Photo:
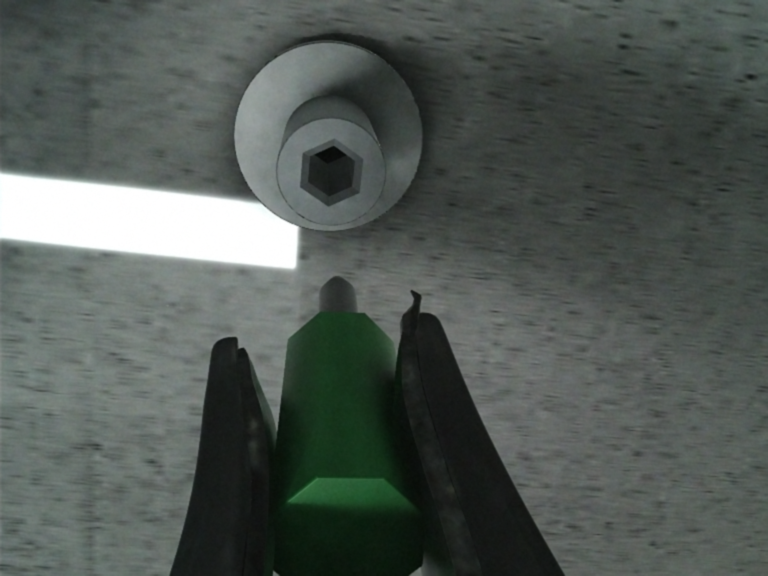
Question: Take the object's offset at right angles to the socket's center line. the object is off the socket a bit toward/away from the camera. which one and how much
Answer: away, 19.1 mm
